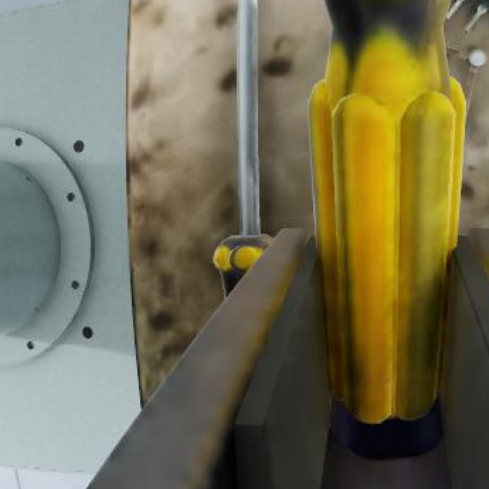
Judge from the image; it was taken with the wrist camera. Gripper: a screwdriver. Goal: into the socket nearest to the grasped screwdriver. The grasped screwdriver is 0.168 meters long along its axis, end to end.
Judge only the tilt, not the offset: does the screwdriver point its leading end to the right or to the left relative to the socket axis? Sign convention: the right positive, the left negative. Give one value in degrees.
-1

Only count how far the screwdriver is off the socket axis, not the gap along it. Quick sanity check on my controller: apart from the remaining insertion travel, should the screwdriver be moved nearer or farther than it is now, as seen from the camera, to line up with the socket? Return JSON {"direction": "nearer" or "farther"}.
{"direction": "nearer"}

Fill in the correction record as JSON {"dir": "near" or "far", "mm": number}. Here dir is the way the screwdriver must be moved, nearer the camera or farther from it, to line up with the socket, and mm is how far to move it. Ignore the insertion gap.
{"dir": "near", "mm": 1.7}

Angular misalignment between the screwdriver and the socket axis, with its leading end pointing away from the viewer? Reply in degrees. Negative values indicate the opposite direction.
5

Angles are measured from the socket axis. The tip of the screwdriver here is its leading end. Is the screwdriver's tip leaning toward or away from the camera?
It's leaning away from the camera.
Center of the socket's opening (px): (390, 417)
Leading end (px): (385, 393)
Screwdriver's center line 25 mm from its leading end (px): (386, 257)
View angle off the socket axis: 49°
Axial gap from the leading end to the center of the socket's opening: 3.7 mm
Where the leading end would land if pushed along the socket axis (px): (385, 410)
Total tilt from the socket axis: 5°
